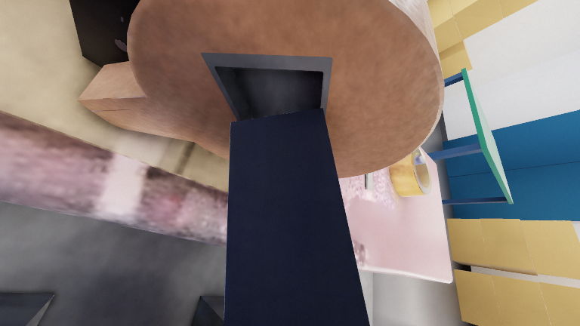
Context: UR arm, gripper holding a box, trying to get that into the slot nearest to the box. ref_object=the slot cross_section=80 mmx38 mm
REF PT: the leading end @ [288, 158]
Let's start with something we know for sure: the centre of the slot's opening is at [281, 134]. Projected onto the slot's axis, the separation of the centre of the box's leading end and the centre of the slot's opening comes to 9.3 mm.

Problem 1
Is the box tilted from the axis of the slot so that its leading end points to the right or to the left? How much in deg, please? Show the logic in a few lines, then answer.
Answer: Leading end at [288, 158]
50 mm back along its center line: [299, 261]
If it were straight, that would be at [269, 259]
The difference has a component of 29.8 px to the right
At about 2.27 px/mm, that's 29.8 / 2.27 = 13.1 mm
Its rear end leans asin(13.1 / 50) = 15° that way, so its leading end points to the left
Answer: left, 15 degrees
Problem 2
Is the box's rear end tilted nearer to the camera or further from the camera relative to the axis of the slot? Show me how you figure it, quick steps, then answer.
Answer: If it were straight, the box would be seen about 66° from end-on
It's seen about 64° from end-on
Its rear end leans 66 - 64 = 2° nearer to the camera, so its leading end points further from the camera
Answer: nearer
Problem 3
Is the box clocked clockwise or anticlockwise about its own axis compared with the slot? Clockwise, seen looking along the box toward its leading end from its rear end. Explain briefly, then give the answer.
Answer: Across its leading end, its midline runs from [257, 162] to [320, 153]
Matched to the slot, that would run from [257, 162] to [320, 154]
So it's rolled about 2° anticlockwise
Answer: anticlockwise
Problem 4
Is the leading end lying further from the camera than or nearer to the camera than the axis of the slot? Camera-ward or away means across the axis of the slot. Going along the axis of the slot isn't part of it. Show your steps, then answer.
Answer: Leading end at [288, 158], slot at [281, 134]
Gap along the axis ≈ 9.3 mm
Pushed straight in, it lands at [291, 143]
Its miss has a component of 7.2 px further from the camera
Scale that way ≈ 0.93 px/mm
Offset = 7.2 / 0.93 = 7.7 mm
Answer: further
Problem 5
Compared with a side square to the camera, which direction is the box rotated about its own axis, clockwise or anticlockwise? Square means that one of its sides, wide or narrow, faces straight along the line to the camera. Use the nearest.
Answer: anticlockwise
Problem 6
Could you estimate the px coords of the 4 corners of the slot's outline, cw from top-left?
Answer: [213, 66], [323, 71], [315, 168], [262, 161]
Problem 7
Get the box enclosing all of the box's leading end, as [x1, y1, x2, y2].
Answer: [229, 106, 323, 183]
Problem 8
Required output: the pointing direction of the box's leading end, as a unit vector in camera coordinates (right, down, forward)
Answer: [-0.10, -0.91, 0.41]
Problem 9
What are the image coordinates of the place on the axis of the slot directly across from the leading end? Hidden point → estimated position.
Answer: [278, 149]
